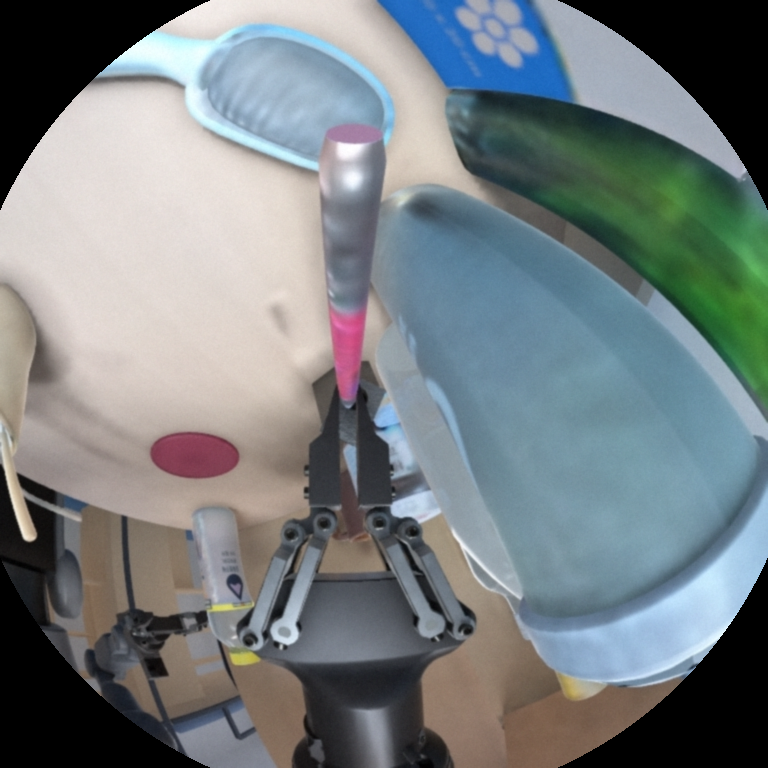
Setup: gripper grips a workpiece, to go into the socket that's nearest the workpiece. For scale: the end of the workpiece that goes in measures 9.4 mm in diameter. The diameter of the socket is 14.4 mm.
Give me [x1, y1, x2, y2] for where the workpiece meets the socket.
[300, 370, 400, 470]
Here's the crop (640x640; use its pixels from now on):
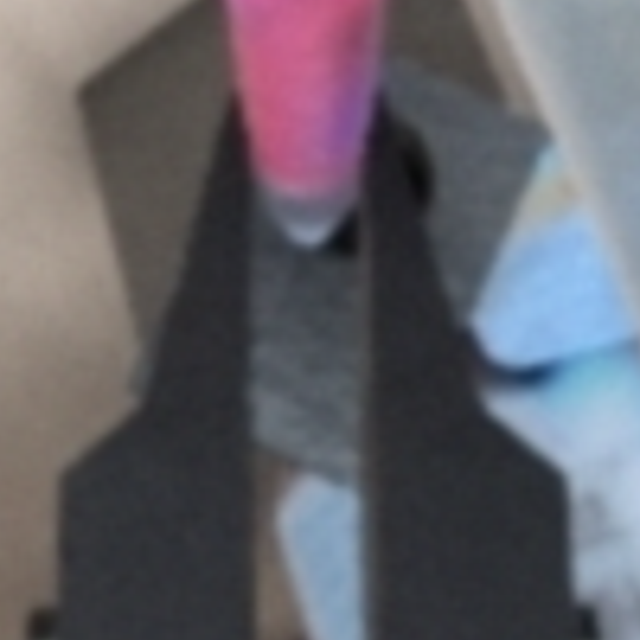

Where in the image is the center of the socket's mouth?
(359, 180)

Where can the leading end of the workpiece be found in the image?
(309, 221)

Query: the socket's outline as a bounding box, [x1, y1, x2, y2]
[283, 105, 435, 256]

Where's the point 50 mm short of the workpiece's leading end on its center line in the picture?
(307, 51)

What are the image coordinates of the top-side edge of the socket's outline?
(360, 104)

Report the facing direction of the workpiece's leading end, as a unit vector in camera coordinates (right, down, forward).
[-0.11, 0.30, 0.95]

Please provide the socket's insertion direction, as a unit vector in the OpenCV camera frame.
[-0.10, 0.14, 0.99]

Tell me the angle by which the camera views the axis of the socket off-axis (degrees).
5.2°

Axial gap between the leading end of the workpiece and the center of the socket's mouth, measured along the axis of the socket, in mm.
Hard to tell when looking along the axis: about 0 to 13 mm. A side view would settle it.

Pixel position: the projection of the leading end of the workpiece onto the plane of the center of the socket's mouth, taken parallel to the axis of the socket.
(309, 223)

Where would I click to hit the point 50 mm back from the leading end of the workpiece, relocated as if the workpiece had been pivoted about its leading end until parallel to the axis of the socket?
(293, 170)

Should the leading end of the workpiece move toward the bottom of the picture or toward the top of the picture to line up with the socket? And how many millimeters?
up, 4 mm

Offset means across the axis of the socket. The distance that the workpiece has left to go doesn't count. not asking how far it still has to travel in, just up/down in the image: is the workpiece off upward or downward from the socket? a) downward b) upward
a

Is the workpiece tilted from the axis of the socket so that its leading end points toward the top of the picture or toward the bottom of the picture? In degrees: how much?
down, 9.5°

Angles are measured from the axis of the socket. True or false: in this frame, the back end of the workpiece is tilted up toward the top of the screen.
True

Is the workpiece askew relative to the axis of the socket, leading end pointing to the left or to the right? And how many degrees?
left, 0.9°

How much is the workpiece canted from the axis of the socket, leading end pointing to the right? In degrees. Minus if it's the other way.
-0.9
